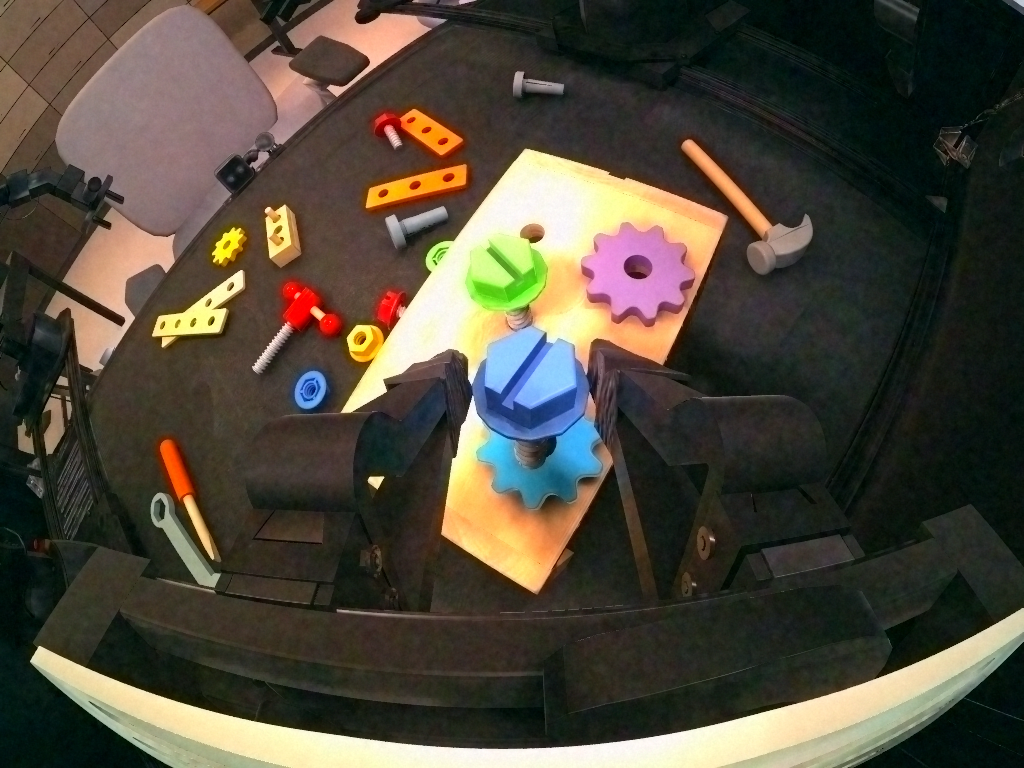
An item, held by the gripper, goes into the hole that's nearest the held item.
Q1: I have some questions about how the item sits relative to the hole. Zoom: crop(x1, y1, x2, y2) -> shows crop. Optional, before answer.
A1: crop(470, 390, 610, 530)
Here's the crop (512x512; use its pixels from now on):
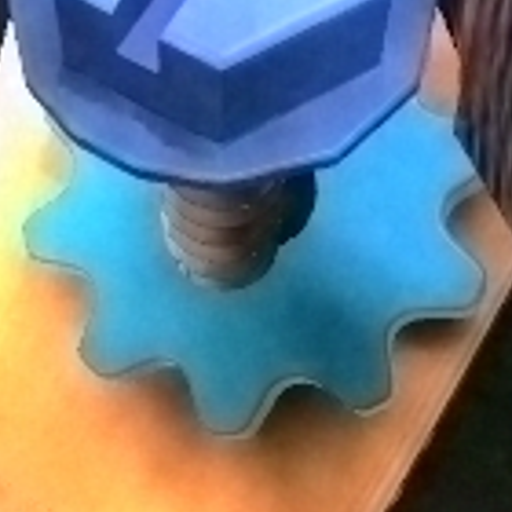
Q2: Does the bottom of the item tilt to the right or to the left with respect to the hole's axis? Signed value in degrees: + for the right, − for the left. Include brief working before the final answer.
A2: Bottom at (225, 245)
30 mm back along its center line: (227, 104)
If it were straight, that would be at (170, 191)
The difference has a component of 54.8 px to the right
At about 11.42 px/mm, that's 54.8 / 11.42 = 4.8 mm
Its back end leans asin(4.8 / 30) = 9° that way, so its bottom points to the left
Answer: -9
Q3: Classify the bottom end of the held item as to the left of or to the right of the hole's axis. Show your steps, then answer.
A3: Bottom at (225, 245), hole at (257, 192)
Gap along the axis ≈ 11.3 mm
Pushed straight in, it lands at (241, 261)
Its miss has a component of 16.4 px to the left
Scale that way ≈ 8.99 px/mm
Offset = 16.4 / 8.99 = 1.8 mm
Answer: left
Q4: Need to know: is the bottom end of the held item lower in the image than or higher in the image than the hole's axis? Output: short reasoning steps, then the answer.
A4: Bottom at (225, 245), hole at (257, 192)
Gap along the axis ≈ 11.3 mm
Pushed straight in, it lands at (241, 261)
Its miss has a component of 68.5 px toward the bottom of the picture
Scale that way ≈ 8.92 px/mm
Offset = 68.5 / 8.92 = 7.7 mm
Answer: lower
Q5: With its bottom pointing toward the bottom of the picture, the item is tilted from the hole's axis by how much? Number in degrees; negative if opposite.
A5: 15
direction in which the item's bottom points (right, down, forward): [0.03, 0.55, 0.83]
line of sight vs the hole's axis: 13°
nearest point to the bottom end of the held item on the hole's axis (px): (242, 172)
